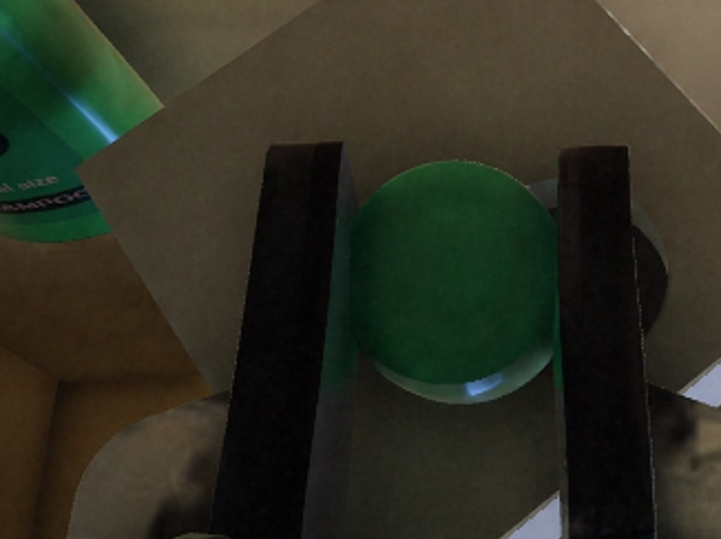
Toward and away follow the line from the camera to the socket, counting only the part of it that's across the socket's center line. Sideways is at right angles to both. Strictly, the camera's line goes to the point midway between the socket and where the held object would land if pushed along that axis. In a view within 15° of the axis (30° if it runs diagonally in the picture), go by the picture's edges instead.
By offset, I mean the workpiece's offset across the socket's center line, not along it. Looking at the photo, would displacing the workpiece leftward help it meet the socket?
No
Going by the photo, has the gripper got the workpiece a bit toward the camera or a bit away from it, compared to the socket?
A bit toward the camera, 1.2 mm.
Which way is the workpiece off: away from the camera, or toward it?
toward
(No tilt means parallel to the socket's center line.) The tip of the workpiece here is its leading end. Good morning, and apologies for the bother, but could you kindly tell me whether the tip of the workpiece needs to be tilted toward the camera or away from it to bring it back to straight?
Toward
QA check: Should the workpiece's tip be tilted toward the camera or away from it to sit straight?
The tip should be tilted 8.5° toward the camera.
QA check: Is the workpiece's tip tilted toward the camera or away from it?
The tip is tilted 8.5° away from the camera.
